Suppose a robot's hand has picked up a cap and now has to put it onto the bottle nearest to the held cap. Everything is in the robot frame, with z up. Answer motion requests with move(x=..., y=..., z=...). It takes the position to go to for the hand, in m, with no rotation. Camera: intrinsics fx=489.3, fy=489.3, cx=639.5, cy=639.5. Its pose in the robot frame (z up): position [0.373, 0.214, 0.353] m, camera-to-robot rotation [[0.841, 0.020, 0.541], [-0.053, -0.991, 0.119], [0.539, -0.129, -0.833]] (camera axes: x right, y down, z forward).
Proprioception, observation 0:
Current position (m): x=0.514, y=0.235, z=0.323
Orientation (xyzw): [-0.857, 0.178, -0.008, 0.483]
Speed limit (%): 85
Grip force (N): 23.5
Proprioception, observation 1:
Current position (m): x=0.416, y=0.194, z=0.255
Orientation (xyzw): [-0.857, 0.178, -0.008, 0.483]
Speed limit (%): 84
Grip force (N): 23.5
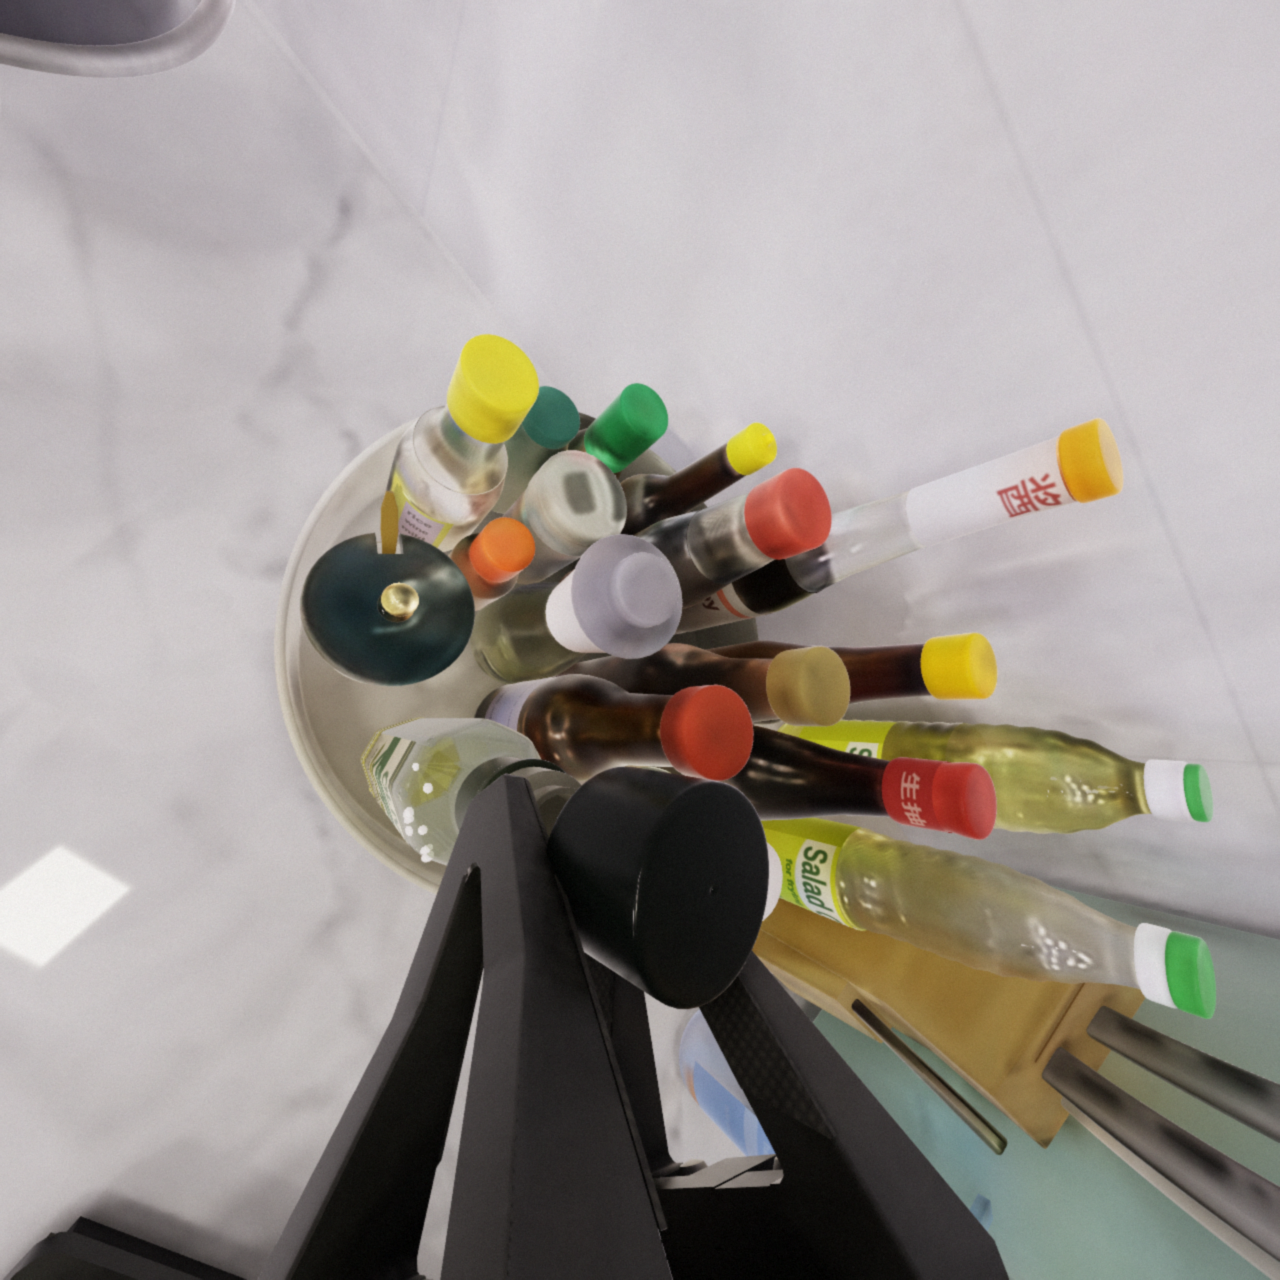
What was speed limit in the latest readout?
84%

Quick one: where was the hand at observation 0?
x=0.514, y=0.235, z=0.323
